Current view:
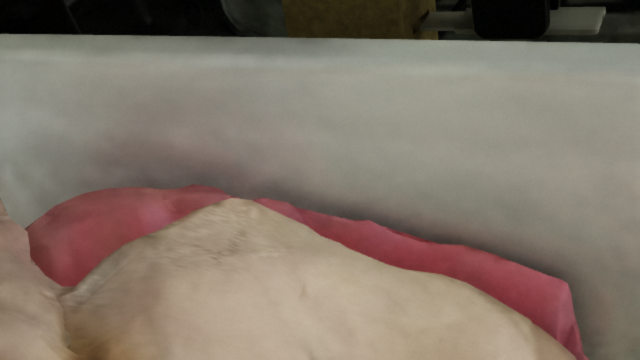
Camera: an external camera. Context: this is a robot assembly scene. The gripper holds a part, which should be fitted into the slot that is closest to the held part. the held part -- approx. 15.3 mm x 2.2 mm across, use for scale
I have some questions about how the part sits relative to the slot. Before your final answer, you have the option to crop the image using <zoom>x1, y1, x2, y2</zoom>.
<zoom>360, 0, 600, 240</zoom>
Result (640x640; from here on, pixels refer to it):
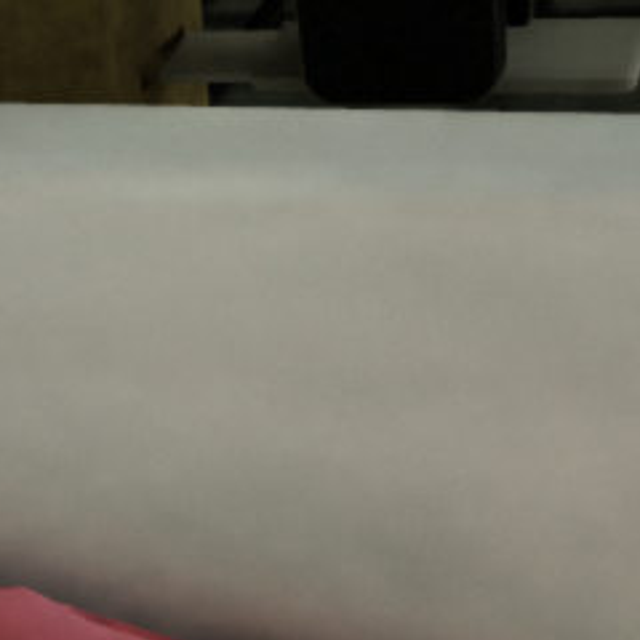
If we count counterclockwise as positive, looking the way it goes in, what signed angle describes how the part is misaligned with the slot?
7°
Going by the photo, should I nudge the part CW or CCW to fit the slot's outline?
Nudge it 7° CW.
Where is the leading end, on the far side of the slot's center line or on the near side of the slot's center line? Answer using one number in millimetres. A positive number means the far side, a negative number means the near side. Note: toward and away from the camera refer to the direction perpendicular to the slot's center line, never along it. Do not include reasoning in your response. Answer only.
-3
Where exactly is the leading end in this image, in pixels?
[173, 56]
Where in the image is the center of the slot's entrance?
[163, 57]
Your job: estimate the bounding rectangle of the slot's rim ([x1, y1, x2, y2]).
[139, 23, 186, 93]
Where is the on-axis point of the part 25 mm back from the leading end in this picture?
[373, 56]
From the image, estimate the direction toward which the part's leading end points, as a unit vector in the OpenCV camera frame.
[-0.89, -0.08, 0.45]
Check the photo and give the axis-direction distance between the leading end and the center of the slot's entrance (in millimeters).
2
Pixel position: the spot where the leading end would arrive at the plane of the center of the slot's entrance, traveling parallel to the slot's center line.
[155, 56]
